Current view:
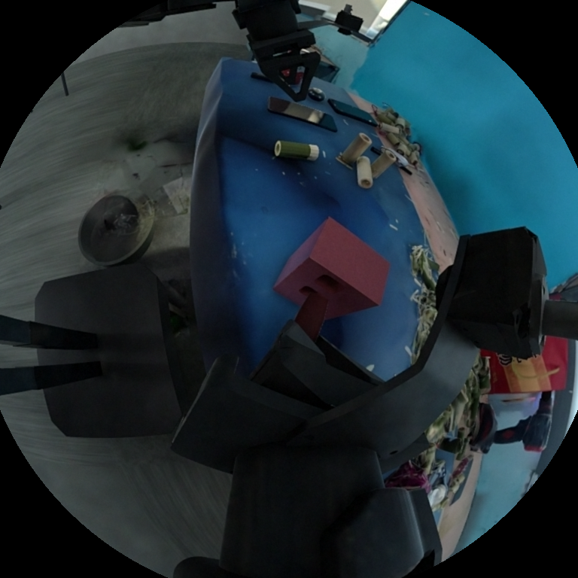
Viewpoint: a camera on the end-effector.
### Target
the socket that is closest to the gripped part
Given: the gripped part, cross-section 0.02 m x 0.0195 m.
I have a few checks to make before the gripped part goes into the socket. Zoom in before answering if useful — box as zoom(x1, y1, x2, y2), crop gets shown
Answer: zoom(270, 240, 370, 340)
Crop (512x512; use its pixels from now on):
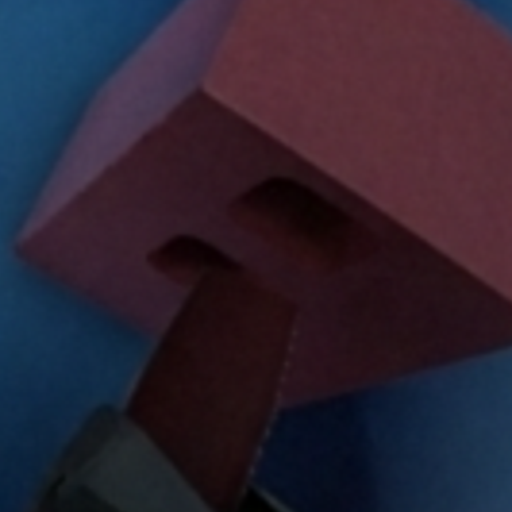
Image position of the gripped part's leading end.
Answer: [243, 300]
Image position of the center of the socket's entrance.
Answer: [303, 227]
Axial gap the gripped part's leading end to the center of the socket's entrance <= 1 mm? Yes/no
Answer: No
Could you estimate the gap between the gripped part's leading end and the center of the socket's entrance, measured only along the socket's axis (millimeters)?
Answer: 14.8 mm
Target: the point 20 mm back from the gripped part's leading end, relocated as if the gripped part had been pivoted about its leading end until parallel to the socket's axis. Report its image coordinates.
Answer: [192, 416]
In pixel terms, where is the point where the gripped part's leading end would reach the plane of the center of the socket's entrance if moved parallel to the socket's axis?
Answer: [276, 221]
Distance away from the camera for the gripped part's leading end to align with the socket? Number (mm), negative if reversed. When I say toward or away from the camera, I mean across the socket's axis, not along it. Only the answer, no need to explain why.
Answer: -1.5
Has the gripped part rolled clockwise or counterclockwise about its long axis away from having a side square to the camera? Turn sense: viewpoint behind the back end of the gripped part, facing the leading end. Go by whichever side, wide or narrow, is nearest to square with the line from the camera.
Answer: Clockwise
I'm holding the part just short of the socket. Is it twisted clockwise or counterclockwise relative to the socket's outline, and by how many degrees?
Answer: Counterclockwise, 14 degrees.
